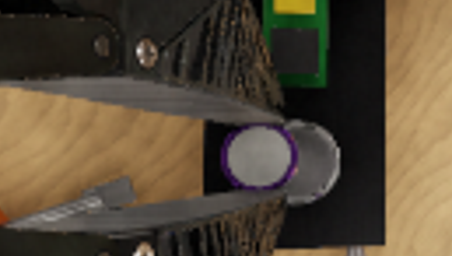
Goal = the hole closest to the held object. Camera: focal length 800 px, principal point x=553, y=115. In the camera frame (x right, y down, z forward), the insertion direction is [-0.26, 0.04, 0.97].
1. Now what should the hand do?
Move the held object 8 mm to the right and 1 mm toward the bottom of the picture. Then guide it straight in.
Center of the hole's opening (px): x=295, y=162
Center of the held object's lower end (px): x=262, y=157
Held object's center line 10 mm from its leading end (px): x=259, y=156
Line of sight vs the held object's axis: 5°
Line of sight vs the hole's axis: 3°
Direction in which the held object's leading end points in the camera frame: [-0.27, 0.06, 0.96]
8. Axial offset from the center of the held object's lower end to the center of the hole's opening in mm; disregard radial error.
Hard to tell when looking along the axis: probably 0 to 24 mm. A side view would help.
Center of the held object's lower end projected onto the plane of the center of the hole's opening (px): x=265, y=156
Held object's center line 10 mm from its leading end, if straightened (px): x=259, y=157
